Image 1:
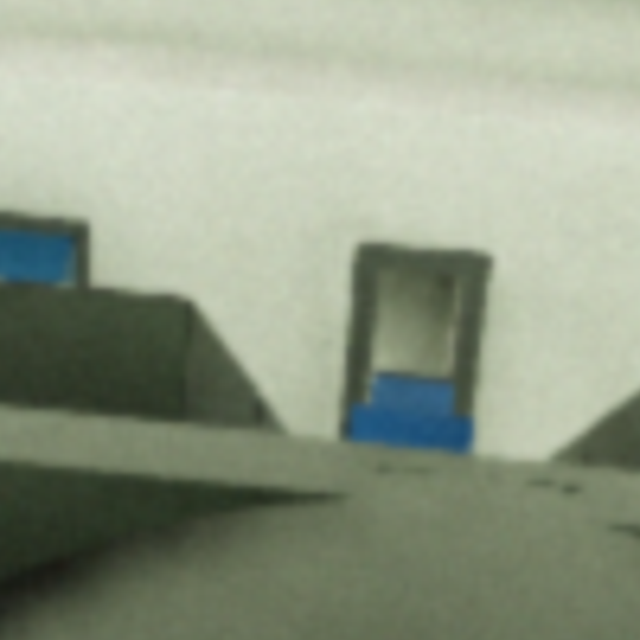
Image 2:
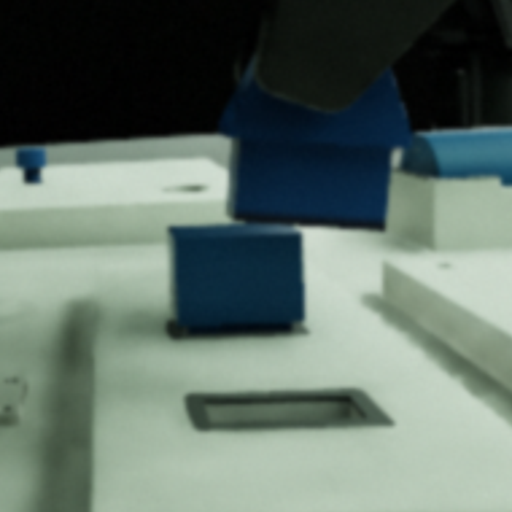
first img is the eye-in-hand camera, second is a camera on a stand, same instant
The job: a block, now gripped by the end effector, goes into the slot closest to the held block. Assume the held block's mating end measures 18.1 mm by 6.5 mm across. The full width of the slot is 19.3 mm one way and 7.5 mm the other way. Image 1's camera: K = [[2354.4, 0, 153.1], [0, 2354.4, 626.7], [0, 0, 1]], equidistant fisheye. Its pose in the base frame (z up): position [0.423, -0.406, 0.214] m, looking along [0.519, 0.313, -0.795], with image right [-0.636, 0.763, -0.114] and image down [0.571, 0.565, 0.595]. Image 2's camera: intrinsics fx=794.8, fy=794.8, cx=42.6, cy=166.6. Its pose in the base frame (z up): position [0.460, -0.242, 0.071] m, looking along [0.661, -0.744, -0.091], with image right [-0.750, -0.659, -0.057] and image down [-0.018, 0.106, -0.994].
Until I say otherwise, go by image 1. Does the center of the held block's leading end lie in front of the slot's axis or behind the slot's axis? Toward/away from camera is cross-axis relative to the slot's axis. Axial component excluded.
In front

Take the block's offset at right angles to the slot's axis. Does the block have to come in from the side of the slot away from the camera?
No

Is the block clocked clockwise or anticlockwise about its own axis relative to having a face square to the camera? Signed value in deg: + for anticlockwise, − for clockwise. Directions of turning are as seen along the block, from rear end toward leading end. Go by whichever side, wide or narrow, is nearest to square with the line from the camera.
-3

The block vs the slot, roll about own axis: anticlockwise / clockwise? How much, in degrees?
1 deg clockwise

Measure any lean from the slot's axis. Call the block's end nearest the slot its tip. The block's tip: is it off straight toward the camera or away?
Away, by 6°.

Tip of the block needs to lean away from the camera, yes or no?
No

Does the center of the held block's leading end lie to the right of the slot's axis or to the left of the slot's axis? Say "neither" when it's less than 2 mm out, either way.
neither

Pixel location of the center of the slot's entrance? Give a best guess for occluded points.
(411, 364)

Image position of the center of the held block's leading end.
(400, 474)

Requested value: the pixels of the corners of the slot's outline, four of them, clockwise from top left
(380, 266), (464, 275), (440, 457), (360, 449)

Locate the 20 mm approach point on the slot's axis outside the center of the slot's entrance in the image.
(406, 484)

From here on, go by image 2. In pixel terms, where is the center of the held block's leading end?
(302, 222)

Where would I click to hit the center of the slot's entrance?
(281, 408)

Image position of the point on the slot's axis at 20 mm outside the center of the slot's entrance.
(277, 255)

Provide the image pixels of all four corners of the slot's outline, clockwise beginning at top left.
(201, 399), (349, 395), (369, 418), (209, 422)

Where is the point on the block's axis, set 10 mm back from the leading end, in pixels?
(309, 143)

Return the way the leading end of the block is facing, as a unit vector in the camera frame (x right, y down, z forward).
[-0.05, 0.99, 0.09]

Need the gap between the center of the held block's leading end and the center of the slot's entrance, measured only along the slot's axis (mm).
24

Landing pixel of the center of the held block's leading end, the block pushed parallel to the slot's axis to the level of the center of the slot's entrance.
(307, 405)

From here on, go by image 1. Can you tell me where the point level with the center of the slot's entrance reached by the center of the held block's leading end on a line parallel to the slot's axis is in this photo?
(407, 331)
